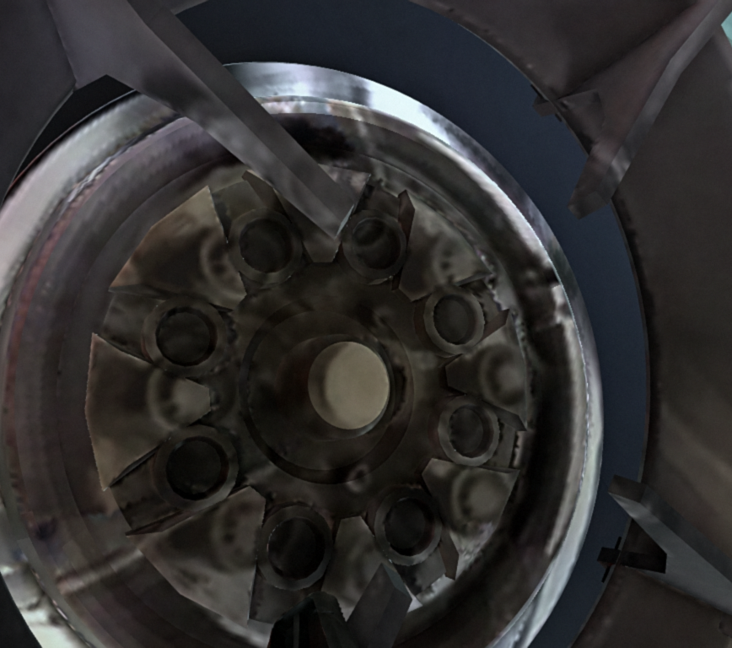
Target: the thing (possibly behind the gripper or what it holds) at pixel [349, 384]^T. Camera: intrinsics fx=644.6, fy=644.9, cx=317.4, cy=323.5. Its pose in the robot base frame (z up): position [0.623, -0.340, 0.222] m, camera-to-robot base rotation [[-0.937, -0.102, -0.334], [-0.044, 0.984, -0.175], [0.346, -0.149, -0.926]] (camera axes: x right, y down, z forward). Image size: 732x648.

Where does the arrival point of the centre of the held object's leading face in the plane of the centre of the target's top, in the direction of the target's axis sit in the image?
(353, 375)
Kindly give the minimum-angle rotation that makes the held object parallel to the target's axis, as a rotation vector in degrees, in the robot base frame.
[4, 9, 0]
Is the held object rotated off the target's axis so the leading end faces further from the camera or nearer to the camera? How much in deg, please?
7 degrees nearer
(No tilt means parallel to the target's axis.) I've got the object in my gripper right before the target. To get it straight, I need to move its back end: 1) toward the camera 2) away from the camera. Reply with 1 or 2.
1
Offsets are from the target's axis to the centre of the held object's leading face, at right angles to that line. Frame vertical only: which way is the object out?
Toward the top
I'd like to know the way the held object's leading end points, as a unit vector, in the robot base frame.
[0.15, -0.07, -0.99]
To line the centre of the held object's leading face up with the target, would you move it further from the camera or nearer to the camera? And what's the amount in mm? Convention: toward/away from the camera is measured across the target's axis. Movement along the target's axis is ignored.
2.1 mm nearer
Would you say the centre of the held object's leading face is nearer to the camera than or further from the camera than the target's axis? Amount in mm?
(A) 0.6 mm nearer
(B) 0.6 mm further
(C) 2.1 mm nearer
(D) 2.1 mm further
D
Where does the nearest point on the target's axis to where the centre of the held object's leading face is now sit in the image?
(376, 380)
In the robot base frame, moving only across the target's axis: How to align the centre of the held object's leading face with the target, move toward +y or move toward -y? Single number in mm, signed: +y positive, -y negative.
2.8
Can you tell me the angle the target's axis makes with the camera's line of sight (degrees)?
23
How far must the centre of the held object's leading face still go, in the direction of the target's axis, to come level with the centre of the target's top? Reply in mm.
19.0 mm
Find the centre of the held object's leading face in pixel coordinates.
(381, 370)
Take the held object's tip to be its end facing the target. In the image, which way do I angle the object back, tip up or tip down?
Tip down
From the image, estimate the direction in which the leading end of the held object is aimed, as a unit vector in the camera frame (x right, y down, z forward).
[-0.48, 0.06, 0.88]
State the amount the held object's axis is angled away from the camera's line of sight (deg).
34
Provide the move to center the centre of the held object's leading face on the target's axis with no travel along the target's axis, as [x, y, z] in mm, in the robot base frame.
[1.5, 2.8, 0.0]
